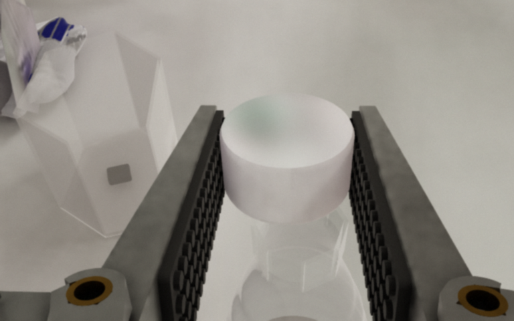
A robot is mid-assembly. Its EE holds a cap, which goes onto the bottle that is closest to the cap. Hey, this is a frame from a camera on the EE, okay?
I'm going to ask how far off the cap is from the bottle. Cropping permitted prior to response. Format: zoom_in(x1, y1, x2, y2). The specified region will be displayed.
zoom_in(160, 61, 420, 321)
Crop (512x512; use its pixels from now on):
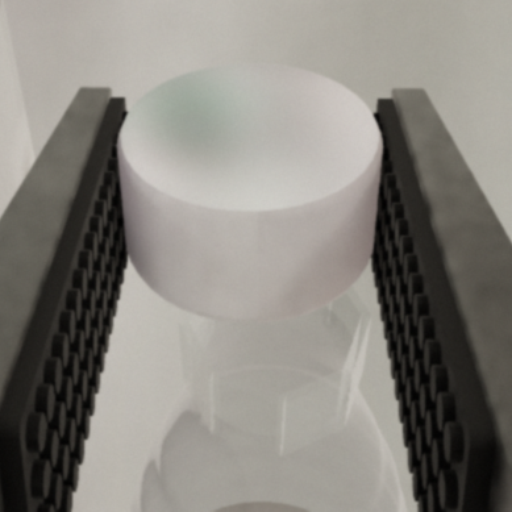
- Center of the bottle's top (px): [274, 319]
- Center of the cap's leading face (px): [248, 242]
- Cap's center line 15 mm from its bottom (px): [249, 152]
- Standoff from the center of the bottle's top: 1.59 cm
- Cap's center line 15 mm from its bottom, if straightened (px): [250, 167]
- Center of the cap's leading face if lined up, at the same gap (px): [277, 251]
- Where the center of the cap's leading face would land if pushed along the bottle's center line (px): [247, 311]

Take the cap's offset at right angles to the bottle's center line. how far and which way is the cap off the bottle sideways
3.9 mm left

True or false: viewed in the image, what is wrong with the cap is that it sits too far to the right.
False

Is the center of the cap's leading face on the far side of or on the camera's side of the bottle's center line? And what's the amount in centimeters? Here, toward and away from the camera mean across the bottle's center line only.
Far side, 0.12 cm

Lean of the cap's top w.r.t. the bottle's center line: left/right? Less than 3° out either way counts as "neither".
neither

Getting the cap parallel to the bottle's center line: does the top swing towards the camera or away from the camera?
Towards

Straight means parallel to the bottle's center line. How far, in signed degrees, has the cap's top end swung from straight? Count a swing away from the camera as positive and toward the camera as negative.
+10°

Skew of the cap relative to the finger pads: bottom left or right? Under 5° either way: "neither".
neither
